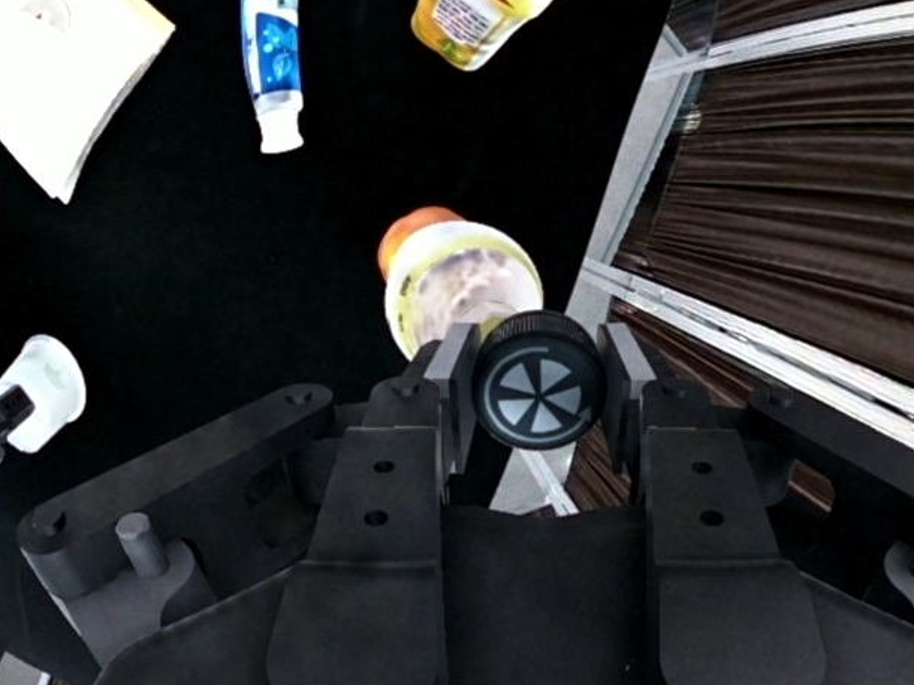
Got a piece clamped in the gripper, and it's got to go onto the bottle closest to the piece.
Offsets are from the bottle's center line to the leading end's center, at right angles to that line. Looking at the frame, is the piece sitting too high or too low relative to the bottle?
Too high
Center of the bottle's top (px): (499, 349)
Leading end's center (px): (538, 368)
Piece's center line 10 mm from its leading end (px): (538, 385)
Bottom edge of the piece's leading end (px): (538, 420)
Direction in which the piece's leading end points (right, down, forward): [0.00, -0.21, 0.98]
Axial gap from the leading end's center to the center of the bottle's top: 28.8 mm
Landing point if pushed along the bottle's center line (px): (507, 333)
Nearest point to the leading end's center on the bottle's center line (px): (528, 387)
